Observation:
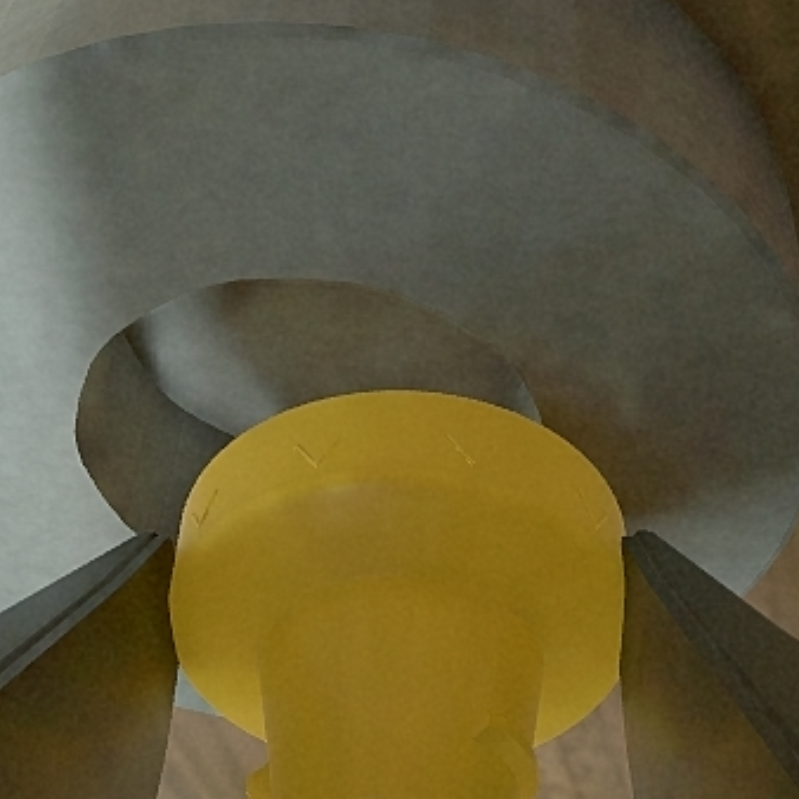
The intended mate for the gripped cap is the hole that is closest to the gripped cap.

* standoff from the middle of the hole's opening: 6 mm
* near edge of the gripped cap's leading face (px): (423, 390)
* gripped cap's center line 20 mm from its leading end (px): (397, 741)
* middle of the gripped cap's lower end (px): (402, 550)

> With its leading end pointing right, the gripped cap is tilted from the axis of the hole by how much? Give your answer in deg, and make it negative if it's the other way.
-2

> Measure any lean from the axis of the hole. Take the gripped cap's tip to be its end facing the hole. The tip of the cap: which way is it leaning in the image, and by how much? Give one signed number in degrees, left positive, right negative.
2°
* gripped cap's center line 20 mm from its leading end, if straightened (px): (388, 746)
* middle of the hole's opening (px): (310, 453)
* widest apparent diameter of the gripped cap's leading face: 444 px
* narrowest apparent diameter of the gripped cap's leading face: 295 px
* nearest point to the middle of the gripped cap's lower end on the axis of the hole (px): (304, 502)
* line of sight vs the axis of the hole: 49°
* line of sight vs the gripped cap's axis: 49°
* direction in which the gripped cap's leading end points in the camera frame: [0.02, -0.61, 0.79]

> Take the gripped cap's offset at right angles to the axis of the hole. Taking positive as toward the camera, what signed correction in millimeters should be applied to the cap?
+5 mm
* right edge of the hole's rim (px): (546, 476)

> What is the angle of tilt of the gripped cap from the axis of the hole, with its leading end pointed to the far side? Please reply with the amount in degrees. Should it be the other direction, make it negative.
3

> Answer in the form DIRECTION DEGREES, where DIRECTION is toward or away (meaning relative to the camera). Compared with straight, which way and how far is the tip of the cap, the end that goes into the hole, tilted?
away 3
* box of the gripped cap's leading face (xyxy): [181, 390, 625, 685]
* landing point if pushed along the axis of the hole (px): (406, 500)
